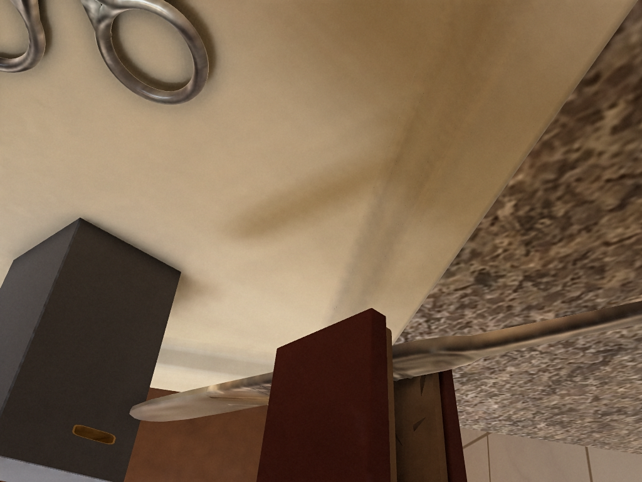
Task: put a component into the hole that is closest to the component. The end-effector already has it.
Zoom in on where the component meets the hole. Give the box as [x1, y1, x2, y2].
[0, 202, 280, 482]
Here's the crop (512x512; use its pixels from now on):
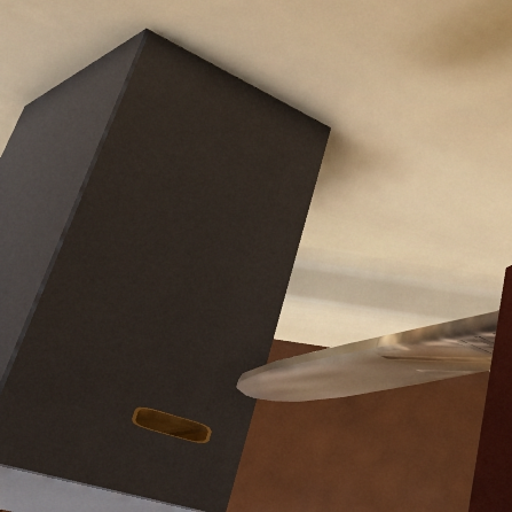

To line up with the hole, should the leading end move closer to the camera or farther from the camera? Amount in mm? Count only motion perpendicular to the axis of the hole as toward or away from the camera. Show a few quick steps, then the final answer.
Leading end at (251, 391), hole at (172, 425)
Gap along the axis ≈ 31.9 mm
Pushed straight in, it lands at (146, 411)
Its miss has a component of 25.7 px closer to the camera
Scale that way ≈ 5.71 px/mm
Offset = 25.7 / 5.71 = 4.5 mm
So: farther, 4.5 mm

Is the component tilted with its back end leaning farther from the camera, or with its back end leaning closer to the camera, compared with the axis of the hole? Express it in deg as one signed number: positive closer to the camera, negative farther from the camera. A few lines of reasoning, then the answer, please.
If it were straight, the component would be seen about 32° from end-on
It's seen about 29° from end-on
Its back end leans 32 - 29 = 3° closer to the camera, so its leading end points farther from the camera
So: 3

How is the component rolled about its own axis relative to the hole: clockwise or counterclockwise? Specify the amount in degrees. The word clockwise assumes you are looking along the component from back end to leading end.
clockwise, 1°
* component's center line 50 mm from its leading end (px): (461, 348)
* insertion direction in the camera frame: [-0.75, 0.29, 0.59]
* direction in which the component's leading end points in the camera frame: [-0.71, 0.30, 0.63]
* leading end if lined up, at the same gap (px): (278, 408)
